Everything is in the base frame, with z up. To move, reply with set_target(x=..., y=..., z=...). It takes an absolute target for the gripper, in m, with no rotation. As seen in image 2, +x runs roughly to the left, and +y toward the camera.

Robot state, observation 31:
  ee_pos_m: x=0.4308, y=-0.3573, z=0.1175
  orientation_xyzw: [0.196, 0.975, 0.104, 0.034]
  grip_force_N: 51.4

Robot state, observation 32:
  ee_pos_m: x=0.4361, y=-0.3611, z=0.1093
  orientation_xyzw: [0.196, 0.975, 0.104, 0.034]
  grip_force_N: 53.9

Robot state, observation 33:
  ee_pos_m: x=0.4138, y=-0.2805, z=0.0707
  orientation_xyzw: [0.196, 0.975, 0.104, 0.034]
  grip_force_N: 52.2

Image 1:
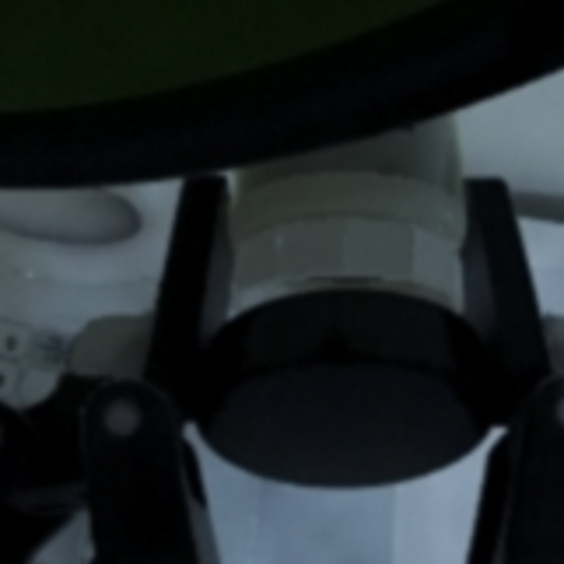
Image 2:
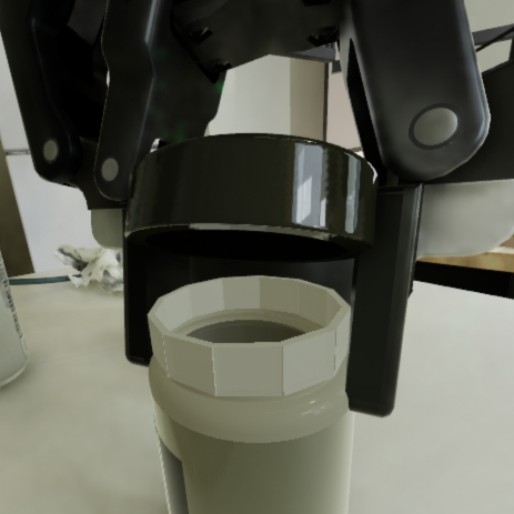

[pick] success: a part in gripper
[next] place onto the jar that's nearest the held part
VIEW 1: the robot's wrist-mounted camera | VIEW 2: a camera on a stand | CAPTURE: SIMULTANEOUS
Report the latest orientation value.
[0.196, 0.975, 0.104, 0.034]
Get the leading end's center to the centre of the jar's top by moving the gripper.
set_target(x=0.4139, y=-0.2799, z=0.0600)
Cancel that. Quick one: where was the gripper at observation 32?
x=0.4361, y=-0.3611, z=0.1093
